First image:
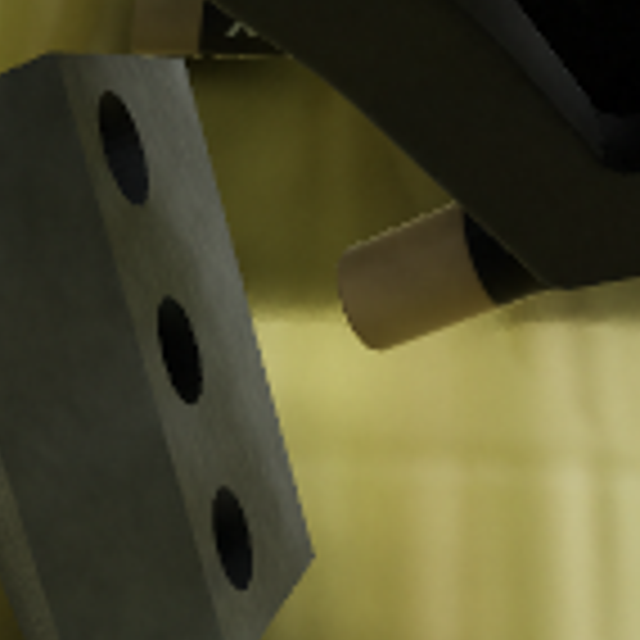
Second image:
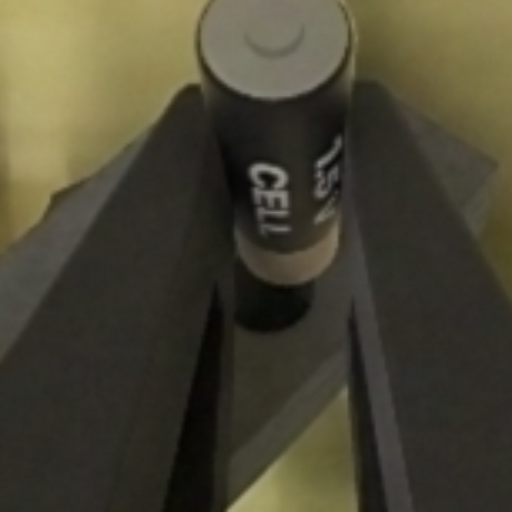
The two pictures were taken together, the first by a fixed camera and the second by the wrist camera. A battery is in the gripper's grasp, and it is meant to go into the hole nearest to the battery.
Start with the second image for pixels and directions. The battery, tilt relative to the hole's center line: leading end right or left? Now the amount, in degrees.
Left, 1 deg
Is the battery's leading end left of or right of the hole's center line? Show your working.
Leading end at [287, 238], hole at [266, 289]
Gap along the axis ≈ 20.2 mm
Pushed straight in, it lands at [297, 313]
Its miss has a component of 26.4 px right
Scale that way ≈ 8.13 px/mm
Offset = 26.4 / 8.13 = 3.2 mm
So: Right
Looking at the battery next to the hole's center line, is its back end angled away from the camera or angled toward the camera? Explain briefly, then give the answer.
Leading end at [287, 238]
30 mm back along its center line: [279, 120]
If it were straight, that would be at [264, 61]
The difference has a component of 56.8 px toward the camera
At about 10.39 px/mm, that's 56.8 / 10.39 = 5.5 mm
Its back end leans asin(5.5 / 30) = 11° that way, so its leading end points away from the camera
So: Toward
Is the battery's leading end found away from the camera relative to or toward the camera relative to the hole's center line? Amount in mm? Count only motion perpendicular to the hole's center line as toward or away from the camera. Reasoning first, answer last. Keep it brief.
The second image: leading end at [287, 238], hole at [266, 289]
The first image: leading end at [360, 302], hole at [180, 350]
Let g be the gap along the axis, d the offset away from the second image's camera, and s the offset to the right in the second image
s ≈ 3.2 mm
In the second image it looks 4.9 mm out along the axis: 0.42 g + 0.91 d - 0.03 s = 4.9
In the first image it looks 17.5 mm out along the axis: 0.95 g + 0.27 d - 0.19 s = 17.5
Solving: g = 20.1 mm, d = -3.8 mm
So: Toward, 3.8 mm
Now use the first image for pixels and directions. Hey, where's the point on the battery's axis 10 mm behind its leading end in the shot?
[463, 261]
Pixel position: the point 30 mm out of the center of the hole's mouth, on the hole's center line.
[472, 264]
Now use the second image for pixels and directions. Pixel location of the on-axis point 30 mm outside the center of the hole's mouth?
[242, 163]
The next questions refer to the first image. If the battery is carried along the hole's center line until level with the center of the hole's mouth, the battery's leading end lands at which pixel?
[166, 359]
